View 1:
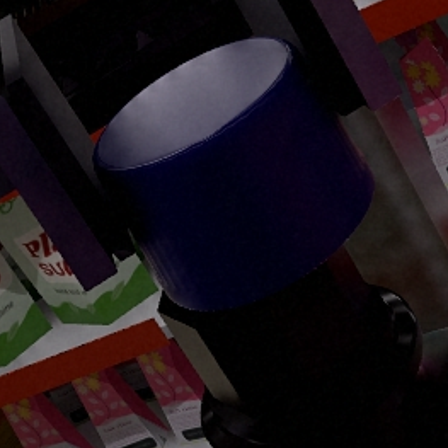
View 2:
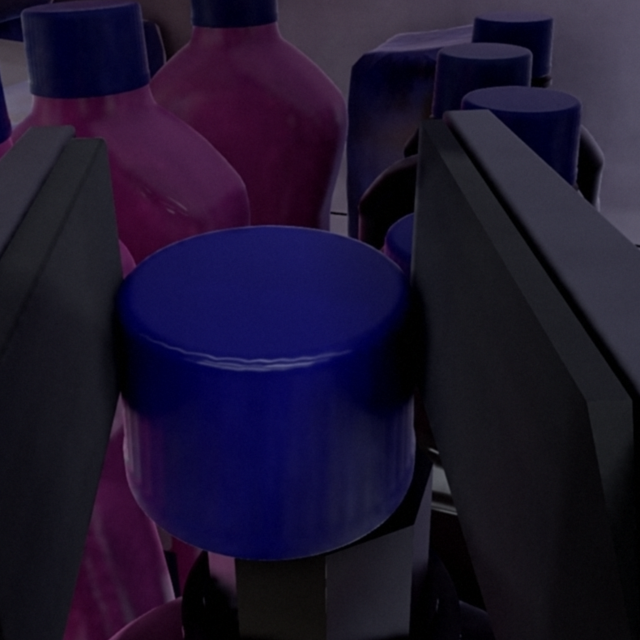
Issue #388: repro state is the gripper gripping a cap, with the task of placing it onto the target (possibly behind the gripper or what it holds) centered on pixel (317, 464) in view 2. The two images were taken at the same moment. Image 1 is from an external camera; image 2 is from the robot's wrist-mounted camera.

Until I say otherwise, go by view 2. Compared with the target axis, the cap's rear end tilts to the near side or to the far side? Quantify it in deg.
1° to the near side
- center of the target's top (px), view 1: (240,259)
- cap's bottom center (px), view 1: (267,227)
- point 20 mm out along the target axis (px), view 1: (159,127)
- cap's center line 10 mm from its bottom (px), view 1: (228,162)
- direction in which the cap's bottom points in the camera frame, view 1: [0.46, 0.82, 0.34]
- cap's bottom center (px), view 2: (269,449)
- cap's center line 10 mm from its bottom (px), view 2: (266,365)
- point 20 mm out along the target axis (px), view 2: (314,287)
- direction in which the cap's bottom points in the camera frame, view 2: [0.04, 0.92, 0.40]
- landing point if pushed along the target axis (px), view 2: (269,464)
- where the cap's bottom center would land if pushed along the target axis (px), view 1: (274,239)
